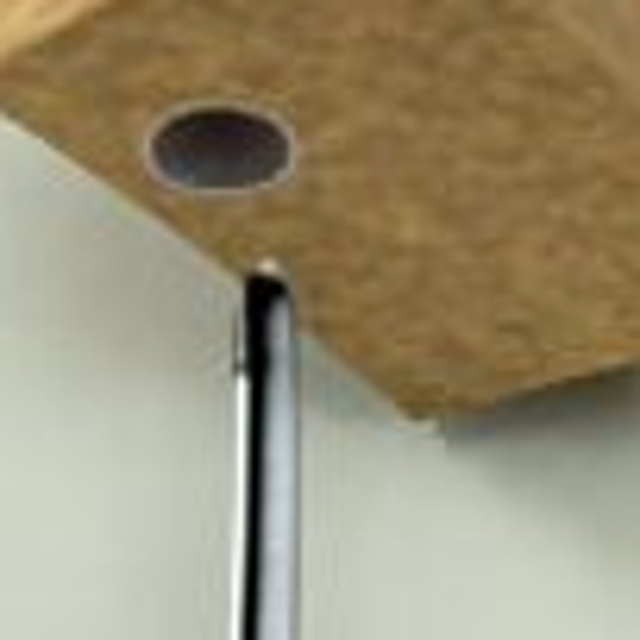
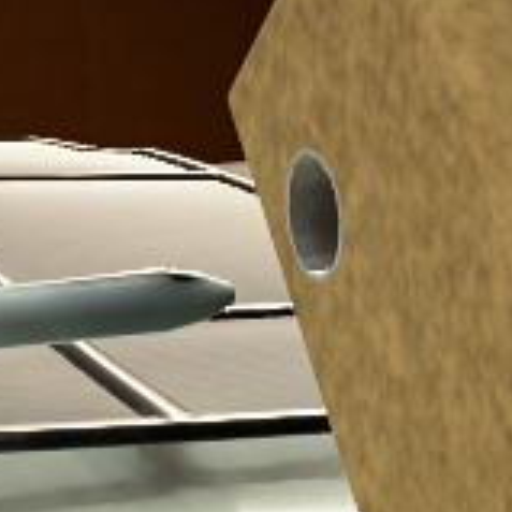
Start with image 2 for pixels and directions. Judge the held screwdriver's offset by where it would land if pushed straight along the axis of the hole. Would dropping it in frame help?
No

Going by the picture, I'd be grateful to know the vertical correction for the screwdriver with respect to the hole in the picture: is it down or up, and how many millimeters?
Up, 6 mm

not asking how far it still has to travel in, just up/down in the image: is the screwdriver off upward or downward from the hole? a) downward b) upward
a

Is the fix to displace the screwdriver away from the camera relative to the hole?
Yes

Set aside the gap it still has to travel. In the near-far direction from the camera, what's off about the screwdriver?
It's too near the camera.
